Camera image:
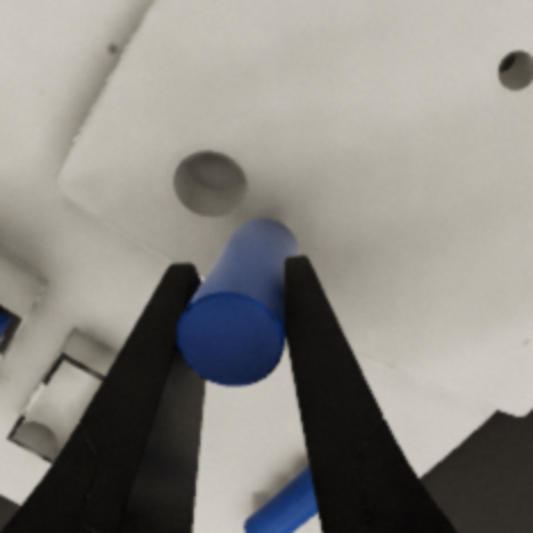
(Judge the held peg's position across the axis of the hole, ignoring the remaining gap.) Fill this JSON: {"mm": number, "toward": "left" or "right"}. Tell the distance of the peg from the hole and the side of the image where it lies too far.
{"mm": 15, "toward": "right"}
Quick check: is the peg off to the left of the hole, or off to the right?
It's off to the right.
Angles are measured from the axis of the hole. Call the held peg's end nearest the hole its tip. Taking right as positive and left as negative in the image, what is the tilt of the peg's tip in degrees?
5°
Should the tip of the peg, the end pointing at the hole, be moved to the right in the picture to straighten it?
No
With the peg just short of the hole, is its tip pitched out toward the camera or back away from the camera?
Back away from the camera
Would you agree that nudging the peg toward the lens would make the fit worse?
No
